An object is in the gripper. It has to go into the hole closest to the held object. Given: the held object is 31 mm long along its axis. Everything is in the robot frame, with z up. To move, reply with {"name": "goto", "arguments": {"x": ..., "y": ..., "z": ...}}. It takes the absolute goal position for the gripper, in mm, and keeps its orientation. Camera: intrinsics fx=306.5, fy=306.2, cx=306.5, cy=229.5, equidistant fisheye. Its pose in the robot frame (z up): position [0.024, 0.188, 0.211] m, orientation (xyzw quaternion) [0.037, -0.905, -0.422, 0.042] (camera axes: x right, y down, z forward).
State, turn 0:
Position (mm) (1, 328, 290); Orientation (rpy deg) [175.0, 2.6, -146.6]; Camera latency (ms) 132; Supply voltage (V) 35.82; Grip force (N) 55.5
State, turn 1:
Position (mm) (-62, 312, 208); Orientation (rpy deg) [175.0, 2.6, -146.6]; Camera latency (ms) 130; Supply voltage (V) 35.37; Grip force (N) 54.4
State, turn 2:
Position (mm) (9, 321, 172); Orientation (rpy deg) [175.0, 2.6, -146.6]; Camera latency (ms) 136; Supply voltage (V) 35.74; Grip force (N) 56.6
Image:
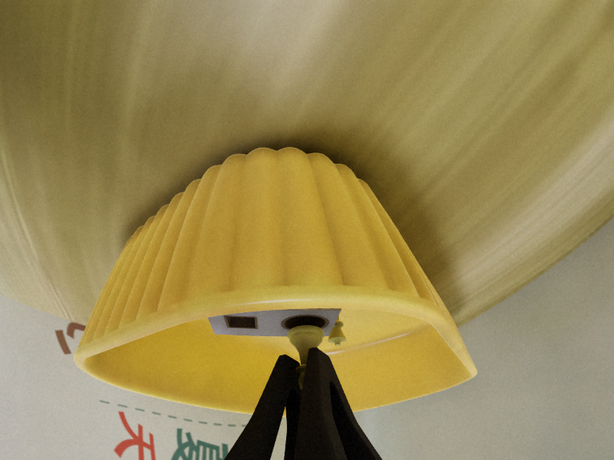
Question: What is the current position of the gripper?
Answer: (9, 321, 172)
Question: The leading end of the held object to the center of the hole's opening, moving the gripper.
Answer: {"name": "goto", "arguments": {"x": 10, "y": 317, "z": 169}}
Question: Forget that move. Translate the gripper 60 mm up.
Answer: {"name": "goto", "arguments": {"x": 9, "y": 321, "z": 232}}
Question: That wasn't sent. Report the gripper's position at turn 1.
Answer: (-62, 312, 208)
